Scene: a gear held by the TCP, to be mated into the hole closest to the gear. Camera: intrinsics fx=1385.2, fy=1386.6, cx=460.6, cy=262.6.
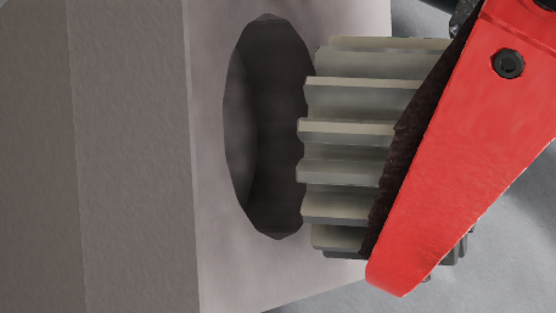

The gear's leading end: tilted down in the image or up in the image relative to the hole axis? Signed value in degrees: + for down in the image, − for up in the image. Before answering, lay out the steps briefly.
Leading end at [331, 146]
10 mm back along its center line: [381, 149]
If it were straight, that would be at [379, 145]
The difference has a component of 4.0 px down in the image
At about 5.29 px/mm, that's 4.0 / 5.29 = 0.8 mm
Its tail end leans asin(0.8 / 10) = 5° that way, so its leading end points up in the image
Final answer: -5
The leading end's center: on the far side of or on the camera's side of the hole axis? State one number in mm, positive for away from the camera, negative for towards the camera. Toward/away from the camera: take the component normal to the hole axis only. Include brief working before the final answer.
Leading end at [331, 146], hole at [277, 127]
Gap along the axis ≈ 9.7 mm
Pushed straight in, it lands at [285, 148]
Its miss has a component of 7.0 px away from the camera
Scale that way ≈ 2.32 px/mm
Offset = 7.0 / 2.32 = 3.0 mm
Final answer: 3.0
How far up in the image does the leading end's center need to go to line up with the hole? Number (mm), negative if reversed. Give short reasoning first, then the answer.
Leading end at [331, 146], hole at [277, 127]
Gap along the axis ≈ 9.7 mm
Pushed straight in, it lands at [285, 148]
Its miss has a component of 21.0 px down in the image
Scale that way ≈ 5.22 px/mm
Offset = 21.0 / 5.22 = 4.0 mm
Final answer: 4.0
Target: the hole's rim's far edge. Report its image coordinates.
[324, 126]
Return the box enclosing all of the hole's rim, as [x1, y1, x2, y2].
[223, 15, 324, 240]
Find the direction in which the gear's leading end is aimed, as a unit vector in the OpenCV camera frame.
[-0.98, -0.06, 0.21]
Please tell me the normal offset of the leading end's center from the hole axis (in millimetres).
5.0 mm
